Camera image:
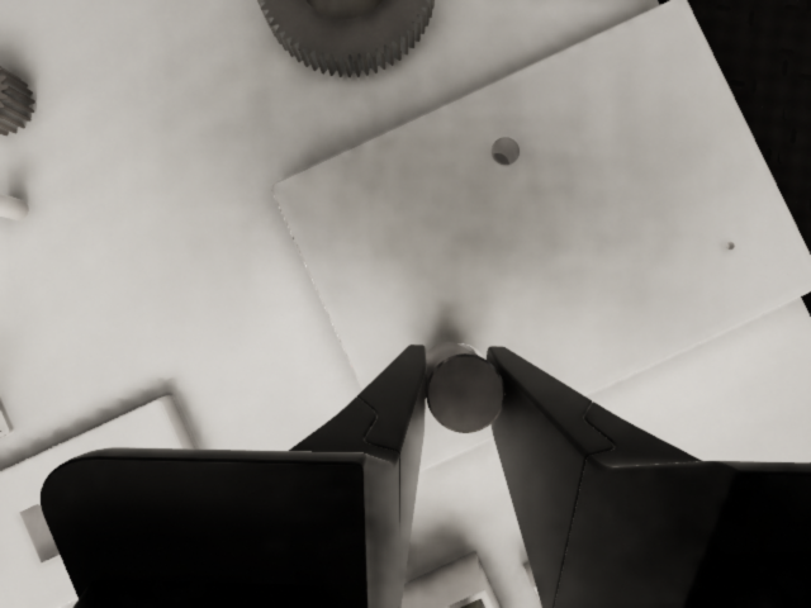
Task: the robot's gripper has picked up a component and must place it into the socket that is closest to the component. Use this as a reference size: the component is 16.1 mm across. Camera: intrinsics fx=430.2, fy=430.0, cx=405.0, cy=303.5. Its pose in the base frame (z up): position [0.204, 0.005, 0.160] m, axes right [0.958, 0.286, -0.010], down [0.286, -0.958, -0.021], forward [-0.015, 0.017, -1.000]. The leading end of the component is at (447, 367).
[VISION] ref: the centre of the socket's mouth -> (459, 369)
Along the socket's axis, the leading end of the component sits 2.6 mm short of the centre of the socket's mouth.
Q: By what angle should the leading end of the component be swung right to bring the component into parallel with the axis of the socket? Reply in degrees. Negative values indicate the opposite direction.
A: -0.8
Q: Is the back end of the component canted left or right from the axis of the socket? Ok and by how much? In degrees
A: 0.8° left
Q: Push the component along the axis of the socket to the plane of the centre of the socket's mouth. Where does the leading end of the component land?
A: (446, 366)
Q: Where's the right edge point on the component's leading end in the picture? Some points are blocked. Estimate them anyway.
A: (473, 367)
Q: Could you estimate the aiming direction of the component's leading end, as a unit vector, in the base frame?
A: [0.02, -0.01, -1.00]
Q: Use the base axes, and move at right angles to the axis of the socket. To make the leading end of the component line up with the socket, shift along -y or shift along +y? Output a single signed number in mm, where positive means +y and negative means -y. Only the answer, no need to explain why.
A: 0.1
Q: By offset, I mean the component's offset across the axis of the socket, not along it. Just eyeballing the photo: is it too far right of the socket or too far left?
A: It's too far left.
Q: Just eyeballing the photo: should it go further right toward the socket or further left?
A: It should go further right.
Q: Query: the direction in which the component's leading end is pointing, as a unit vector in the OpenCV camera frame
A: [0.02, 0.04, 1.00]
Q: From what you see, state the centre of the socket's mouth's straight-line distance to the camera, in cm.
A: 14.2 cm
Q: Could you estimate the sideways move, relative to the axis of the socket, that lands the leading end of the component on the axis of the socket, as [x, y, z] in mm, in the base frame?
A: [4.3, 0.1, 0.0]
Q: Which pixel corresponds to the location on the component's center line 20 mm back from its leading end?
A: (453, 375)
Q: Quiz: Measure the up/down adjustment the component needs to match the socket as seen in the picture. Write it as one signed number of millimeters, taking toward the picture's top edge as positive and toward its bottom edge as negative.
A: -1.2 mm
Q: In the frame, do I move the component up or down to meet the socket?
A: down
